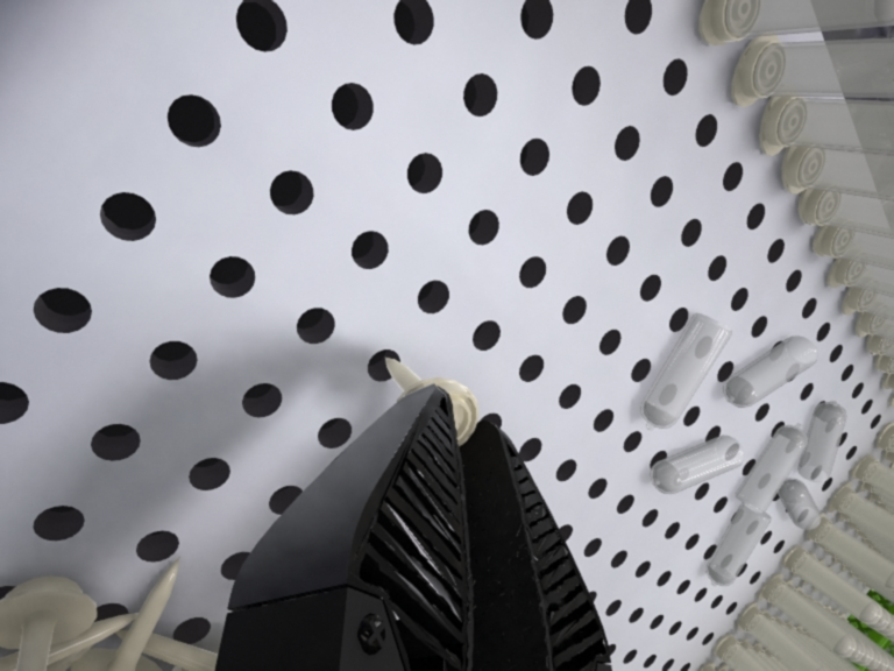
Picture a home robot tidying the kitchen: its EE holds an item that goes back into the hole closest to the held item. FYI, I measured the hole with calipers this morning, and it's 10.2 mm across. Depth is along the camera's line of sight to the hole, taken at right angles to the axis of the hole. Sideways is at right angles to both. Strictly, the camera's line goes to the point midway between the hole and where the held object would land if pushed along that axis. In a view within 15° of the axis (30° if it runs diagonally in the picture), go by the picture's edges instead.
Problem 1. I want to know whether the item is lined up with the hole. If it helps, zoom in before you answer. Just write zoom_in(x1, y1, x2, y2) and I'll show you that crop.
zoom_in(340, 300, 460, 420)
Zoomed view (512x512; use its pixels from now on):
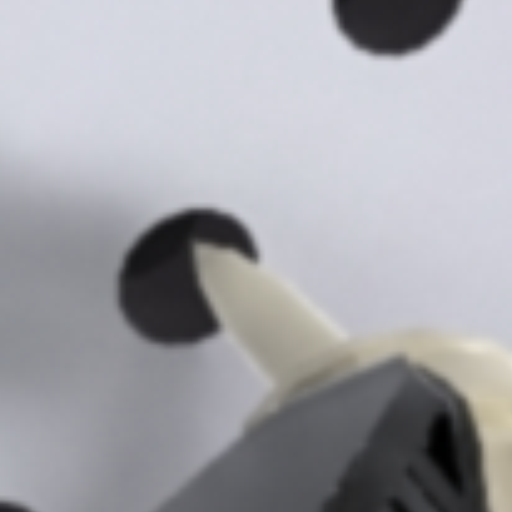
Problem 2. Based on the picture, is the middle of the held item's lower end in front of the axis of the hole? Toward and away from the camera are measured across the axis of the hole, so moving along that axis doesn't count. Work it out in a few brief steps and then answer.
Leading end at (192, 241), hole at (188, 277)
Gap along the axis ≈ 0.4 mm
Pushed straight in, it lands at (190, 239)
Its miss has a component of 27.7 px toward the viewer
Scale that way ≈ 12.37 px/mm
Offset = 27.7 / 12.37 = 2.2 mm
So: Yes
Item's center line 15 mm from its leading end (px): (285, 338)
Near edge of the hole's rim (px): (145, 229)
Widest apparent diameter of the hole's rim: 151 px
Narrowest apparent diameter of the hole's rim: 125 px
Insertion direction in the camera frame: [-0.46, -0.37, 0.81]
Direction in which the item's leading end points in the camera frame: [-0.47, -0.37, 0.80]
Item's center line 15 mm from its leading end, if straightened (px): (281, 339)
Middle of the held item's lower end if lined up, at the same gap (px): (190, 279)
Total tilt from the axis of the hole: 1°
